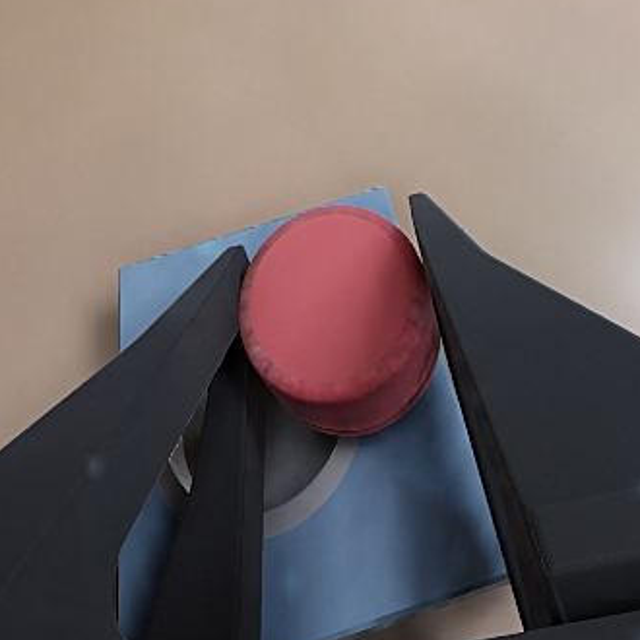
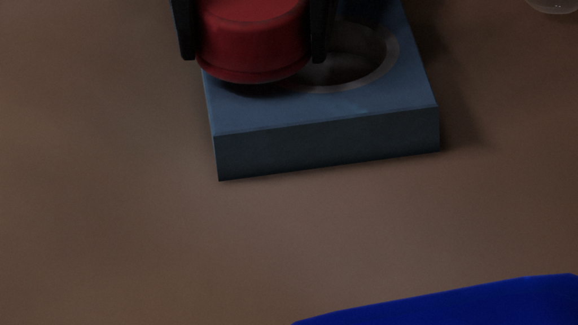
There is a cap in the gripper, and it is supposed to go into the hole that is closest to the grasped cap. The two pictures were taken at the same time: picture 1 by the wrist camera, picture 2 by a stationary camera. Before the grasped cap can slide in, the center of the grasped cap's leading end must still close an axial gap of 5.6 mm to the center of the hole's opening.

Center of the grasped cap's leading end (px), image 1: (350, 330)
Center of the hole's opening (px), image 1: (253, 396)
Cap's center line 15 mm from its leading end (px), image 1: (332, 298)
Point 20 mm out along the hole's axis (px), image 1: (220, 362)
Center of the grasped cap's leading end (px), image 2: (254, 51)
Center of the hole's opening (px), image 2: (326, 52)
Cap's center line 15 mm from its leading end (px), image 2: (251, 4)
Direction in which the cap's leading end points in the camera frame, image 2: [0.03, 0.80, 0.60]
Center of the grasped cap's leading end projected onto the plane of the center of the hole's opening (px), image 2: (255, 68)
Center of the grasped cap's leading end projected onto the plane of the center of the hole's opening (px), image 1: (355, 340)
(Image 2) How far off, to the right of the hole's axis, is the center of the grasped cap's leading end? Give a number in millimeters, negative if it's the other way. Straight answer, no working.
-19.7
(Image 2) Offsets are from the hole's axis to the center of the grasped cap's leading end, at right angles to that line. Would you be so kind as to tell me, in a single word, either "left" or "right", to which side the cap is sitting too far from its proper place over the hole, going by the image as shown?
left
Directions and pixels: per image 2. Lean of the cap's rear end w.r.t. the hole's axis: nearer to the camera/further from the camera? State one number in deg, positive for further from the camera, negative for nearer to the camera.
-1
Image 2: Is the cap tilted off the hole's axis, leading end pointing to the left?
Yes
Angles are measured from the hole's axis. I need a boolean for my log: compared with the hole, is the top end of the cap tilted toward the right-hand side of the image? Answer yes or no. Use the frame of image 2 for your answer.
yes
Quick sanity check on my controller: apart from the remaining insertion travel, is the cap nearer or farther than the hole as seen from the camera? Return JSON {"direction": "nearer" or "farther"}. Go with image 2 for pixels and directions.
{"direction": "nearer"}
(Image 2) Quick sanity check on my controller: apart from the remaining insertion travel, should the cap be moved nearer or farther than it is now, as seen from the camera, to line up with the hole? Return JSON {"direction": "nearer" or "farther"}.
{"direction": "farther"}
